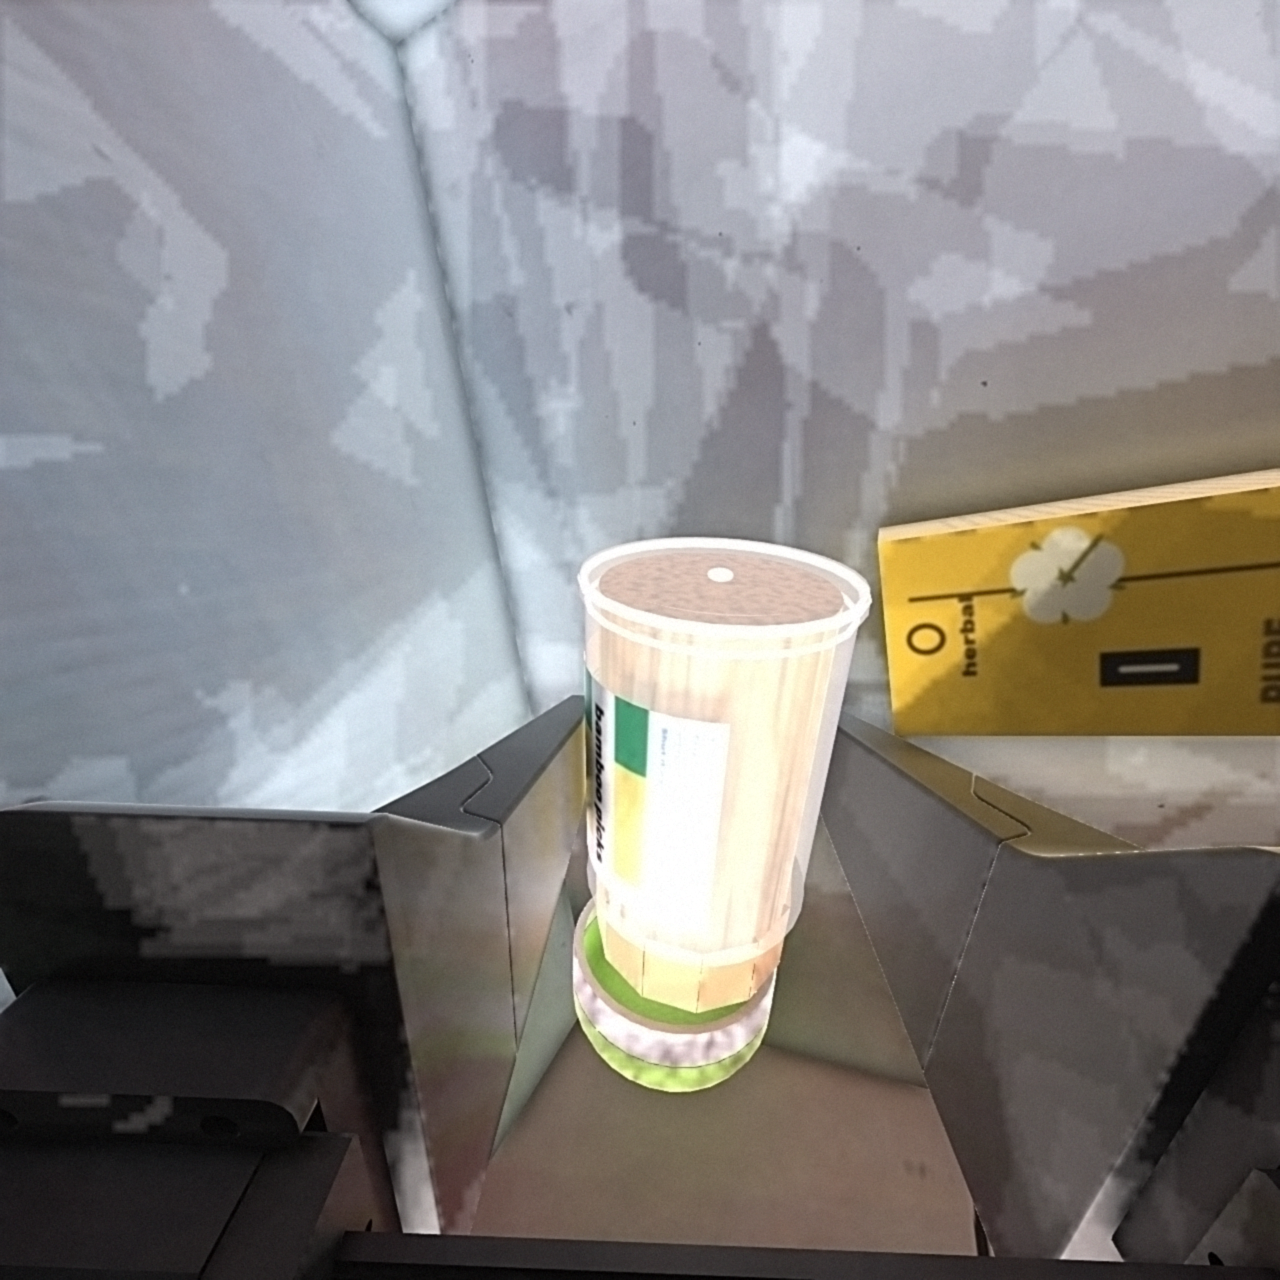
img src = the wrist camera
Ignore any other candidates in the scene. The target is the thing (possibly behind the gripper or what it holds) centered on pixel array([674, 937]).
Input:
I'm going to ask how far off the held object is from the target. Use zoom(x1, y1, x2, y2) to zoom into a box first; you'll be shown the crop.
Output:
zoom(320, 550, 1050, 1280)
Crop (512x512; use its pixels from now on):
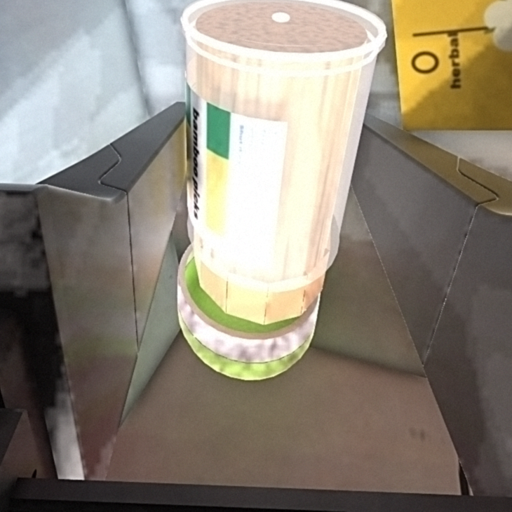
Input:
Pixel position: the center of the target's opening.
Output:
(248, 271)
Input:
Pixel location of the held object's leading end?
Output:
(258, 257)
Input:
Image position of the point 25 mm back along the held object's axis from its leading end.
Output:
(264, 194)
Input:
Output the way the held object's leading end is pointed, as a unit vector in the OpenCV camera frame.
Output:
[-0.03, 0.91, 0.41]
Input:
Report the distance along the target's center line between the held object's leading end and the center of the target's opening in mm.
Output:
9.0 mm
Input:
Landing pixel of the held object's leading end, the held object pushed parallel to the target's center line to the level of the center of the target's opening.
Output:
(256, 280)
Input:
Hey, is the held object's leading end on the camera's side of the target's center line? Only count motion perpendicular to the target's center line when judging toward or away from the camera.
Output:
yes
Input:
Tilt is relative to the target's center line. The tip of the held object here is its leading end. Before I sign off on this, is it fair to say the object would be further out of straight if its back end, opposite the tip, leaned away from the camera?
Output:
No
